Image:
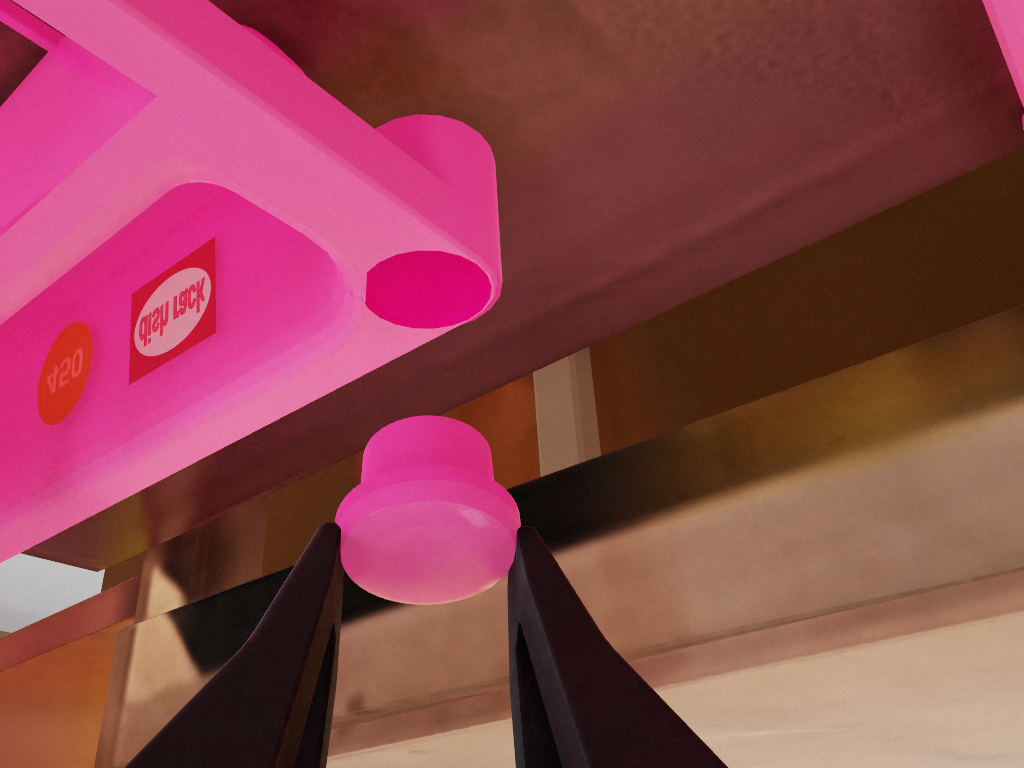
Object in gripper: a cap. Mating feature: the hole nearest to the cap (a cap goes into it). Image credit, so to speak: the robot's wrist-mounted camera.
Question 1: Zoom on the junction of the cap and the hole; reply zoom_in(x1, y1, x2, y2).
zoom_in(220, 150, 770, 700)
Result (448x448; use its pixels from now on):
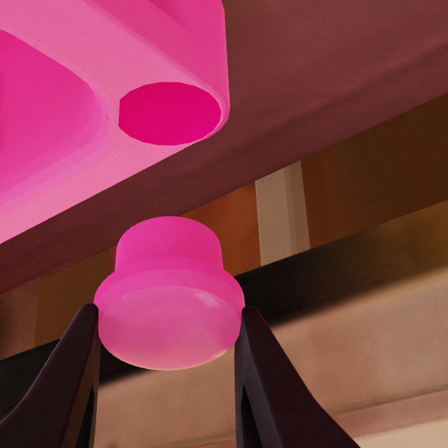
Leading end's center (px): [169, 252]
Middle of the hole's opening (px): [167, 115]
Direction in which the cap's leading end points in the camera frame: [-0.07, -0.69, 0.72]
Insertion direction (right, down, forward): [-0.05, -0.86, 0.51]
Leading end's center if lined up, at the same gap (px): [168, 237]
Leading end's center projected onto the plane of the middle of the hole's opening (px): [168, 133]

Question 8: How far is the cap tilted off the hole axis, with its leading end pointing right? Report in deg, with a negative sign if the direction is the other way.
0

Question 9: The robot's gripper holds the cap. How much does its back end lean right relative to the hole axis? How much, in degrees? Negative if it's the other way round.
0

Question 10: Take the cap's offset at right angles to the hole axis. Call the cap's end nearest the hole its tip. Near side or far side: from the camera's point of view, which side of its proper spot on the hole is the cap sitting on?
Far side

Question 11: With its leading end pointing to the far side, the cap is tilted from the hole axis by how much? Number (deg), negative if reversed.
16
